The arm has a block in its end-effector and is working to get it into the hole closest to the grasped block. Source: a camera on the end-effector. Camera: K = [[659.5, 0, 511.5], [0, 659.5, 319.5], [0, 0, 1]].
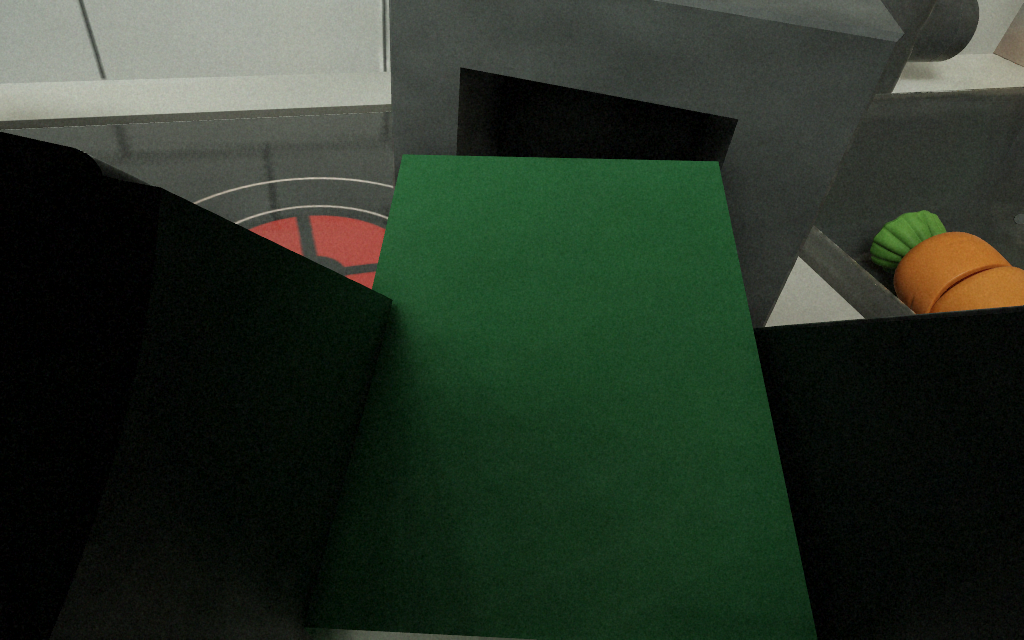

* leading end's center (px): [551, 301]
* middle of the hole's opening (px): [565, 258]
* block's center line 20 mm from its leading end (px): [547, 477]
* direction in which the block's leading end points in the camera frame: [0.05, -0.80, 0.60]
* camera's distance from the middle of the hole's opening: 7.8 cm
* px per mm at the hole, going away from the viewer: 7.0
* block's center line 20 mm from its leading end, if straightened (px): [509, 445]
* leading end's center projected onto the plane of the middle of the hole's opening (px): [564, 255]
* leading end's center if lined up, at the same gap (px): [552, 303]

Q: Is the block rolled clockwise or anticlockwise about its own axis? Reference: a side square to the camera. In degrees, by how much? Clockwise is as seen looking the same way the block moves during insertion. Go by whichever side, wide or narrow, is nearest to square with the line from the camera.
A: 1° clockwise

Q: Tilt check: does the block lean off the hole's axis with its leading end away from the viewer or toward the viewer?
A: toward

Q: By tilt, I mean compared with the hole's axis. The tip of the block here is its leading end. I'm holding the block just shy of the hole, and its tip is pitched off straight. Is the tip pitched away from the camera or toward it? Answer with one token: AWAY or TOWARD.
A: TOWARD

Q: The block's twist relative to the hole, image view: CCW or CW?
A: CCW

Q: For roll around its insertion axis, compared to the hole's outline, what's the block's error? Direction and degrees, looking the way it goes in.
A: Counterclockwise 5°

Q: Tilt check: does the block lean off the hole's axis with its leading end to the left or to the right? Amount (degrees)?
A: 12° left

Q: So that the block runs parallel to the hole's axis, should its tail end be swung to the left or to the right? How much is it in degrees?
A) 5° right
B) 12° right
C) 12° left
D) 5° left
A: C
